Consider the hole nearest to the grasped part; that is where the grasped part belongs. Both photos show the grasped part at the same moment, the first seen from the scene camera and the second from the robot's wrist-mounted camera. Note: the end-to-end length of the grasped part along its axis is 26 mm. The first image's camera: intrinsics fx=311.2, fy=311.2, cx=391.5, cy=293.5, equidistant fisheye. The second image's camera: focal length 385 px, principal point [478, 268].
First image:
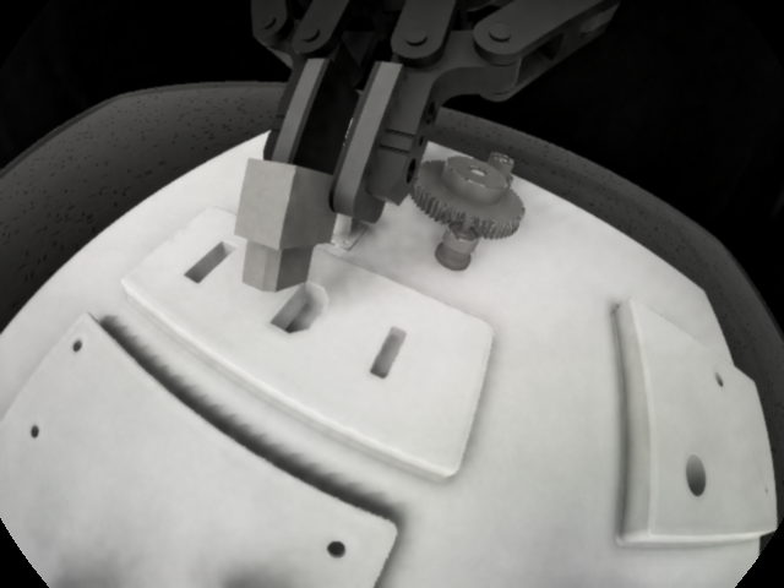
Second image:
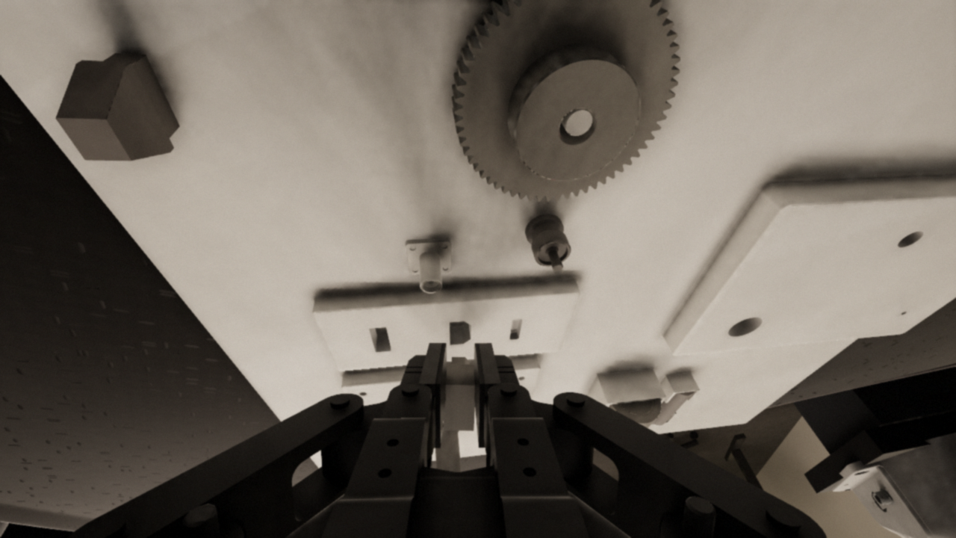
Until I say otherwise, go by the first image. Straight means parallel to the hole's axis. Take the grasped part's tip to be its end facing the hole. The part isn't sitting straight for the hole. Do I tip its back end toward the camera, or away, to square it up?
Toward

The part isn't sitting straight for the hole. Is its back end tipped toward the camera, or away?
Away

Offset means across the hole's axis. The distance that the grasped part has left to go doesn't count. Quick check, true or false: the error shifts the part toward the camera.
True

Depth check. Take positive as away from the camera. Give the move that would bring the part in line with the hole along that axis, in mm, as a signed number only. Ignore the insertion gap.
+4.9

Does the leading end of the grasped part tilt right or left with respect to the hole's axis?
Left

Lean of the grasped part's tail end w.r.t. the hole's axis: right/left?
Right
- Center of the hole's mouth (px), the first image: [303, 307]
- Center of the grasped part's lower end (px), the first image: [278, 281]
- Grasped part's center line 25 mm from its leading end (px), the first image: [300, 172]
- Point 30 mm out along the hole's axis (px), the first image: [301, 220]
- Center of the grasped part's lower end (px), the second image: [460, 373]
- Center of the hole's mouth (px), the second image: [460, 333]
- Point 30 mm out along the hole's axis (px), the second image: [467, 392]
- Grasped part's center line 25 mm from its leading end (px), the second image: [459, 407]
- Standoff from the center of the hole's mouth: 16.7 mm
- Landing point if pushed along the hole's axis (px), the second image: [457, 342]
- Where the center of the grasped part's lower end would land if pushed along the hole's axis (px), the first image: [283, 323]

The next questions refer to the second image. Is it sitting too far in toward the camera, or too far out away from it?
Too far out away from it

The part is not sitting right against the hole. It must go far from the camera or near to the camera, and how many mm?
Near to the camera, by 7.3 mm.
